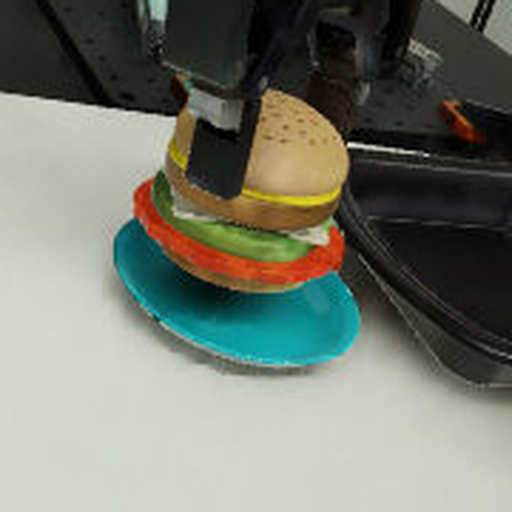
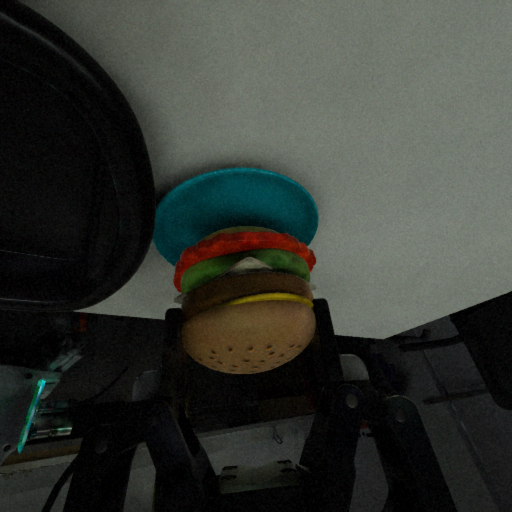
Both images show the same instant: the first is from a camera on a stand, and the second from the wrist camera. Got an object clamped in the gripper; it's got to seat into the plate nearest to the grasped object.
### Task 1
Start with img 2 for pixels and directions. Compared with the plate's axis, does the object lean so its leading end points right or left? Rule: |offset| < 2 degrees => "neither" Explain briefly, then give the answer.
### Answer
Leading end at [238, 255]
50 mm back along its center line: [248, 338]
If it were straight, that would be at [249, 335]
The difference has a component of 1.4 px left
At about 1.97 px/mm, that's 1.4 / 1.97 = 0.7 mm
Its back end leans asin(0.7 / 50) = 1° that way, so its leading end points right
So: neither

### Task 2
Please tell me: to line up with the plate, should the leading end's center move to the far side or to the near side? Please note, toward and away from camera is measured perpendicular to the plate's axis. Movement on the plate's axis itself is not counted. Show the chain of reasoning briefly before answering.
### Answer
Img 2: leading end at [238, 255], plate at [237, 238]
Img 1: leading end at [232, 251], plate at [237, 278]
Let g be the gap along the axis, d the offset away from img 2's camera, and s the offset to the right in img 2
s ≈ -0.9 mm
In img 2 it looks 10.3 mm out along the axis: 0.78 g + 0.63 d = 10.3
In img 1 it looks -5.3 mm across the axis (right is positive): -0.91 d - 0.42 s = -5.3
Solving: g = 8.2 mm, d = 6.2 mm
So: Near side

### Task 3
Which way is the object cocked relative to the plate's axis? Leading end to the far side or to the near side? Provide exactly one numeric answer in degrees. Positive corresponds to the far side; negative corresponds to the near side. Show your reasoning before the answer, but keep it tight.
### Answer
Leading end at [238, 255]
50 mm back along its center line: [248, 338]
If it were straight, that would be at [249, 335]
The difference has a component of 2.5 px to the far side
At about 0.6 px/mm, that's 2.5 / 0.6 = 4.2 mm
Its back end leans asin(4.2 / 50) = 5° that way, so its leading end points to the near side
So: -5
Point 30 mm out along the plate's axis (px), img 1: [260, 213]
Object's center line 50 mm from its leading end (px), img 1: [263, 136]
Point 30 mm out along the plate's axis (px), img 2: [243, 280]
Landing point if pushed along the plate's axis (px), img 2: [237, 244]
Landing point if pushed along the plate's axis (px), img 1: [225, 269]

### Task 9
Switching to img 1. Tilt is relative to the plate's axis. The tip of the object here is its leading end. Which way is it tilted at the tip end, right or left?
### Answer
right

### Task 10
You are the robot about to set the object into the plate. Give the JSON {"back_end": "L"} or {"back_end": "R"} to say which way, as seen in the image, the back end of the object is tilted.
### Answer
{"back_end": "L"}
